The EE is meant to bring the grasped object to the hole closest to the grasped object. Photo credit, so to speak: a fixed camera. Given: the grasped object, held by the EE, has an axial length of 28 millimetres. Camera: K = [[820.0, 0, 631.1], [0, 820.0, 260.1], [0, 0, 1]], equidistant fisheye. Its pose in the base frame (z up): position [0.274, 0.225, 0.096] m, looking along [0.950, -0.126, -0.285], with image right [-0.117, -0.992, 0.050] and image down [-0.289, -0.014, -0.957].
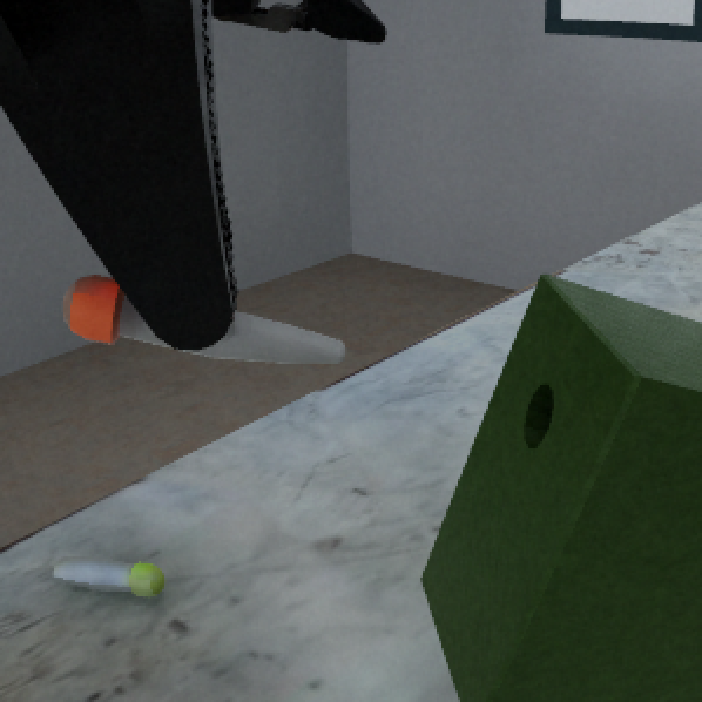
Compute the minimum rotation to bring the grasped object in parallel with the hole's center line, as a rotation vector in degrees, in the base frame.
[6, 2, -1]
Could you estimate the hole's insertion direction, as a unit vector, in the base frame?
[0.27, -0.89, -0.37]
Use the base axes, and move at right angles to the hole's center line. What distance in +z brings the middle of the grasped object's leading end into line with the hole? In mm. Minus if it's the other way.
-0.2
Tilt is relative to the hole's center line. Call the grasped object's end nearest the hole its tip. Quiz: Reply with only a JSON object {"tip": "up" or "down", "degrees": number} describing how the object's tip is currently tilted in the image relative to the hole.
{"tip": "up", "degrees": 6}
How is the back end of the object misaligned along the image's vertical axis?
Tilted down
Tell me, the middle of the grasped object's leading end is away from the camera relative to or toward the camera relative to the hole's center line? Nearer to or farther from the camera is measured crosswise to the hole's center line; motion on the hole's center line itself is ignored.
away
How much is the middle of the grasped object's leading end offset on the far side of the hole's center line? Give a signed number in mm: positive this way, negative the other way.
2.9
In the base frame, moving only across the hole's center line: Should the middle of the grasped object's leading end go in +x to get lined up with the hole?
no
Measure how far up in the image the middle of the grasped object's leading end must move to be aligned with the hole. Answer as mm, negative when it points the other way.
-1.4
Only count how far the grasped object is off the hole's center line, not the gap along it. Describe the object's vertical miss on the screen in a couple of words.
Too far up
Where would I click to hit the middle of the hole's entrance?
[538, 416]
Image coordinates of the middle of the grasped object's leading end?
[343, 353]
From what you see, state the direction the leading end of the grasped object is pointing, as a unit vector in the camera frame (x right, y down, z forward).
[0.87, 0.18, 0.47]
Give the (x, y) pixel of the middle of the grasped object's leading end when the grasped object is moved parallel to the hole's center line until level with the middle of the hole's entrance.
[530, 400]
